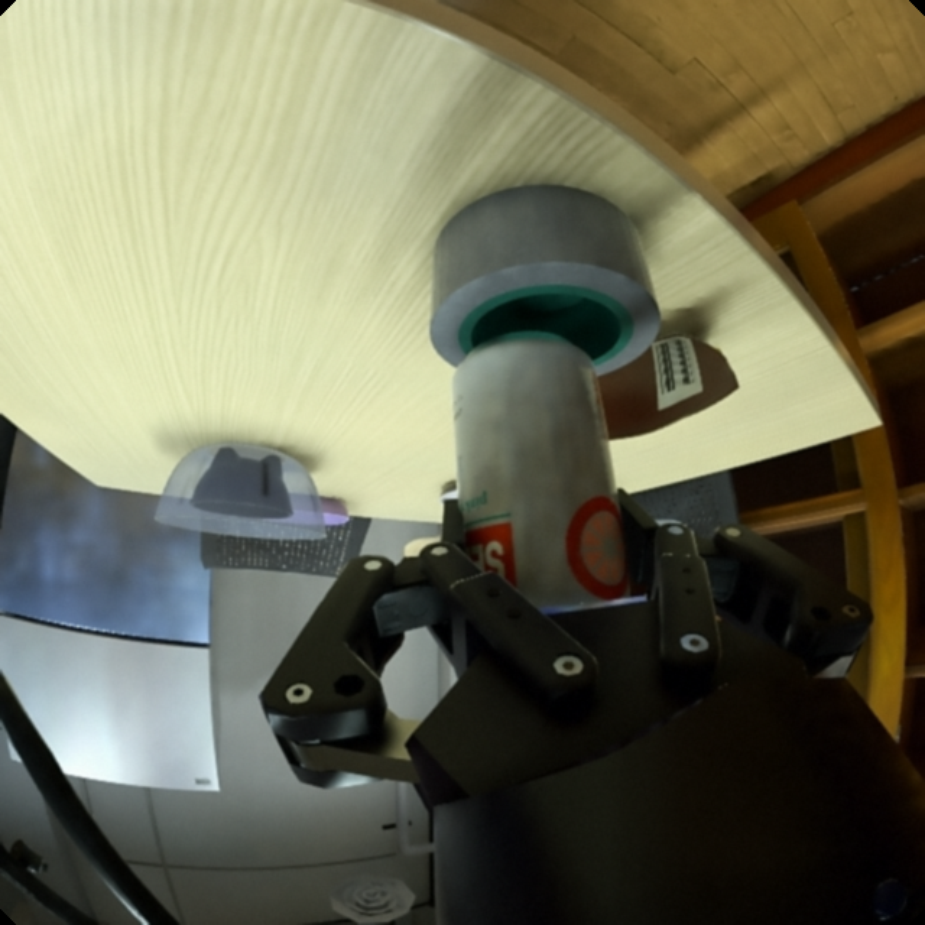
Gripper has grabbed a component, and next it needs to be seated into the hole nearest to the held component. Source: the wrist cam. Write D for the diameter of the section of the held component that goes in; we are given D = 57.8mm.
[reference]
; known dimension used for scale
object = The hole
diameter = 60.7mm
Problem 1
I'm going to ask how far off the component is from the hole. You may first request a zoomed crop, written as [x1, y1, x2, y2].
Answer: [330, 260, 750, 680]
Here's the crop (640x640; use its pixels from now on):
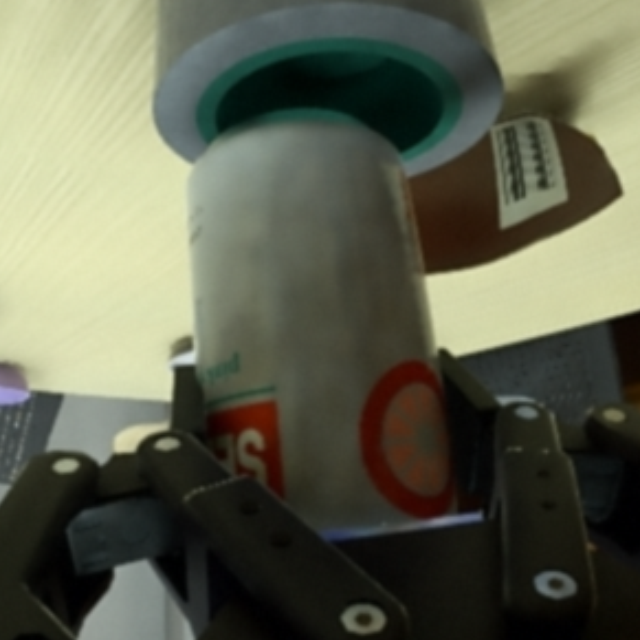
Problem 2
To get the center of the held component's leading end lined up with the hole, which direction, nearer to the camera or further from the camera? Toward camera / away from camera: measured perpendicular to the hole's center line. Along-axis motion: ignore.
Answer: Nearer
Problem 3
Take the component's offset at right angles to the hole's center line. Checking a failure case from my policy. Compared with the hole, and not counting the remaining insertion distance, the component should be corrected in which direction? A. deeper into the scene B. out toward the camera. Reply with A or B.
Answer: B
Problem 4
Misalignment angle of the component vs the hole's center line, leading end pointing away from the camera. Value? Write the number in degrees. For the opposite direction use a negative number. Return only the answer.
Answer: 2
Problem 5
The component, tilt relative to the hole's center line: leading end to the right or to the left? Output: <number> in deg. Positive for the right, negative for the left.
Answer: -4
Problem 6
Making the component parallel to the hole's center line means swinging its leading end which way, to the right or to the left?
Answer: Right
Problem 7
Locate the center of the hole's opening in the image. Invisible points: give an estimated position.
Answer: (330, 119)
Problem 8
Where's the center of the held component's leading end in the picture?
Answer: (290, 155)
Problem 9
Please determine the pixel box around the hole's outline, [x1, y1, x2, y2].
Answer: [215, 51, 443, 170]
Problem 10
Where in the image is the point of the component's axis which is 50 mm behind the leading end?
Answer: (313, 338)
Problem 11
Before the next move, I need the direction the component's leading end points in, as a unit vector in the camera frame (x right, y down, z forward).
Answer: [-0.06, -0.95, 0.30]
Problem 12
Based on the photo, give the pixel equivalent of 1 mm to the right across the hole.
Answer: 3.8
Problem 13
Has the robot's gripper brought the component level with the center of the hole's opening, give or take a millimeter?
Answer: No
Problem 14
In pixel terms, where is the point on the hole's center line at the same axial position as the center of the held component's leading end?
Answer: (332, 144)
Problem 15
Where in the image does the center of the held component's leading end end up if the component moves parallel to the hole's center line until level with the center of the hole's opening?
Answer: (289, 130)
